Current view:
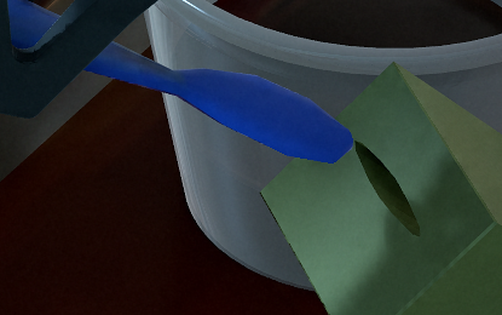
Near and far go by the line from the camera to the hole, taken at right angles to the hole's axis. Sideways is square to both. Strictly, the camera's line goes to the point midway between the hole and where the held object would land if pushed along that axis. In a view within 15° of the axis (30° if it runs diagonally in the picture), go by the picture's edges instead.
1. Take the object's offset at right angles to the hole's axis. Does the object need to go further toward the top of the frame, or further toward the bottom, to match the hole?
Further toward the bottom
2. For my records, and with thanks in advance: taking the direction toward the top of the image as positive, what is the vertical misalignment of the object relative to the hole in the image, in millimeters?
+4 mm
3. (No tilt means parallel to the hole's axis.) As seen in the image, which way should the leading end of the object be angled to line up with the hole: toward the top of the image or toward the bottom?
bottom
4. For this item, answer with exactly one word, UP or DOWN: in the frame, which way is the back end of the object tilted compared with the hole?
DOWN
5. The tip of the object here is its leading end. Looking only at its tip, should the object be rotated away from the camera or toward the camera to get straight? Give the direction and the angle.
Away from the camera, 19°
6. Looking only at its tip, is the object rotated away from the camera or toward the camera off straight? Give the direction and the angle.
Toward the camera, 19°
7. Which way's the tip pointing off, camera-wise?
Toward the camera.
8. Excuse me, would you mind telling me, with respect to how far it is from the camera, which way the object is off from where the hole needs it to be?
Too near the camera
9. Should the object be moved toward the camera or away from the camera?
away from the camera
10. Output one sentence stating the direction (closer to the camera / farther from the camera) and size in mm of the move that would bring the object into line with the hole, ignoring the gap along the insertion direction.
Move it 7 mm farther from the camera.
